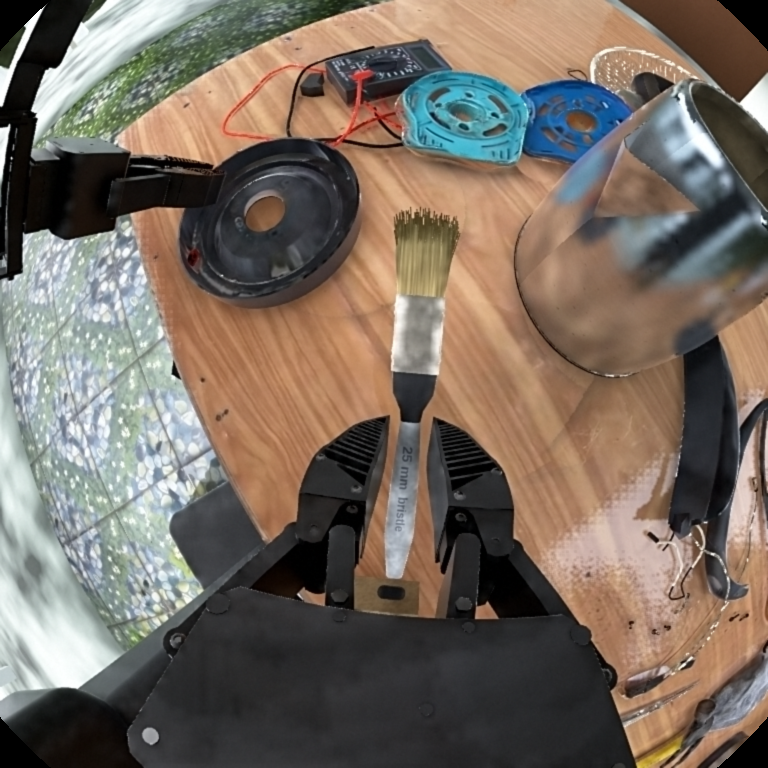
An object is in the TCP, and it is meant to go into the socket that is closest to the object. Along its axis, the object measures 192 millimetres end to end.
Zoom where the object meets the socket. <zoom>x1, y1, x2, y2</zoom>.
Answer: <zoom>330, 510, 450, 630</zoom>
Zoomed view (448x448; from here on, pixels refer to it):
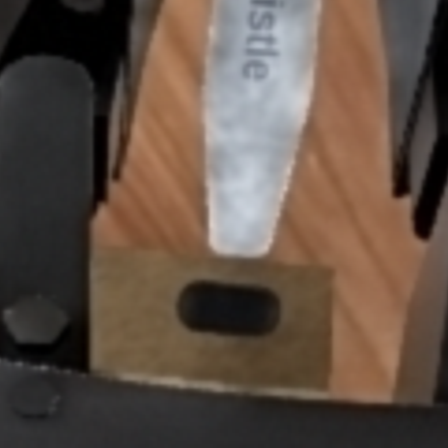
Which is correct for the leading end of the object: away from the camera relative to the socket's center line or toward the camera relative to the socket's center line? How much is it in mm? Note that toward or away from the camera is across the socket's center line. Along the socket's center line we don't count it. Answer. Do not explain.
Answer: Away, 0.4 mm
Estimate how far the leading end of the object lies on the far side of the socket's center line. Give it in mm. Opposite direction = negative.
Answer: 0.4
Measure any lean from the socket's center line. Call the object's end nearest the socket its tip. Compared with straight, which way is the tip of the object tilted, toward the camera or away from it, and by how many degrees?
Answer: Toward the camera, 15°
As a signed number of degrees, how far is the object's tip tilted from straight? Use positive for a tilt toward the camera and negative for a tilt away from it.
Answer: +15°
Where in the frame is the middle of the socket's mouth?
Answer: (229, 308)
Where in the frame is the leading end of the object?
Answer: (239, 242)
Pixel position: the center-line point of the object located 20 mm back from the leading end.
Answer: (251, 144)
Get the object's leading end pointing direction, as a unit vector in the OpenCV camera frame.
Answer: [-0.07, 0.98, 0.19]
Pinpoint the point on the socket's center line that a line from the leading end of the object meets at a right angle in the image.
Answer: (237, 244)
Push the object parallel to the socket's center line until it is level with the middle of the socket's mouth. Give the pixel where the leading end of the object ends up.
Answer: (231, 306)
